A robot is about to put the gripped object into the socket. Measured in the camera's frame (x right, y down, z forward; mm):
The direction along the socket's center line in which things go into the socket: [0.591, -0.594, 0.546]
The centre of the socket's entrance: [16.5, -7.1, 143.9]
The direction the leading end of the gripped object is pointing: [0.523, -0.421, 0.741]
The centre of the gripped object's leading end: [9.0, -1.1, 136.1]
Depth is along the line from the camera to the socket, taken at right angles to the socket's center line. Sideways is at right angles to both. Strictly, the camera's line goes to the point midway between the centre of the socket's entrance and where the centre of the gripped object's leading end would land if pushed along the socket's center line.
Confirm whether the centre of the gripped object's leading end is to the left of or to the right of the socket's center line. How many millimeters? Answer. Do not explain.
left, 1 mm

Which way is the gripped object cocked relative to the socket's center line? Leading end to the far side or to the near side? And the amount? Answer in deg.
far side, 15°

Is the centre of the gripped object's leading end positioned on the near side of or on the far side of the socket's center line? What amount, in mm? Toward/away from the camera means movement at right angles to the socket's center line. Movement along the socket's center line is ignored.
near side, 1 mm
